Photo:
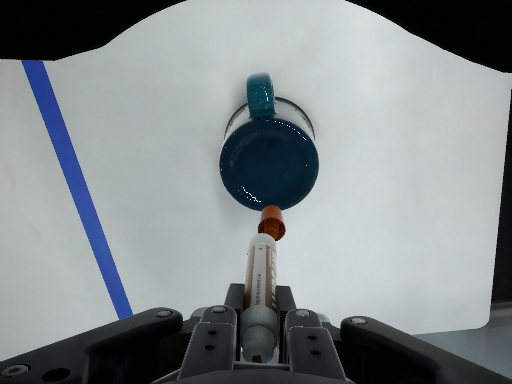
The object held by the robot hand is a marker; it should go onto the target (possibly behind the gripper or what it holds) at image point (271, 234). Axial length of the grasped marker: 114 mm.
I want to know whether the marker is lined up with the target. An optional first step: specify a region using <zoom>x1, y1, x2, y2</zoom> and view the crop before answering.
<zoom>200, 190, 300, 290</zoom>
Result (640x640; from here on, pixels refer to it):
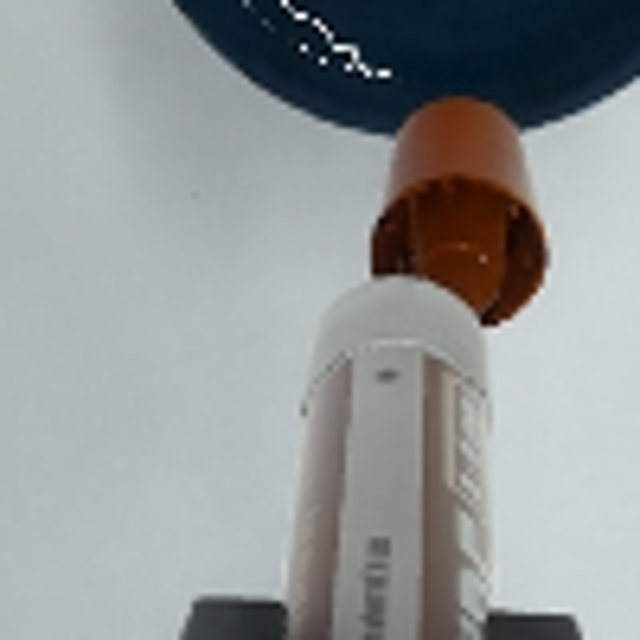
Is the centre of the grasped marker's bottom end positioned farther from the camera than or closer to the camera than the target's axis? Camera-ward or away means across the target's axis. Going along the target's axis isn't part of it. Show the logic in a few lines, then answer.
Leading end at (398, 359), target at (458, 282)
Gap along the axis ≈ 10.3 mm
Pushed straight on, it lands at (401, 306)
Its miss has a component of 25.5 px farther from the camera
Scale that way ≈ 8.52 px/mm
Offset = 25.5 / 8.52 = 3.0 mm
=> Farther
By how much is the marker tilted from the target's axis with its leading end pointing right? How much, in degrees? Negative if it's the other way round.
0
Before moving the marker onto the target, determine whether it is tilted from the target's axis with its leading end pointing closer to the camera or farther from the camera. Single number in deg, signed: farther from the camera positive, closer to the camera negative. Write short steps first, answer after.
If it were straight, the marker would be seen about 32° from end-on
It's seen about 24° from end-on
Its rear end leans 32 - 24 = 8° closer to the camera, so its leading end points farther from the camera
=> 8
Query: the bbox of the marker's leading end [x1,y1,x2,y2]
[308, 275, 489, 442]
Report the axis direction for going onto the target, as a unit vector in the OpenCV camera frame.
[0.04, -0.40, 0.92]
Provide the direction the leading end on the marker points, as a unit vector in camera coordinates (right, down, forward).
[0.03, -0.27, 0.96]
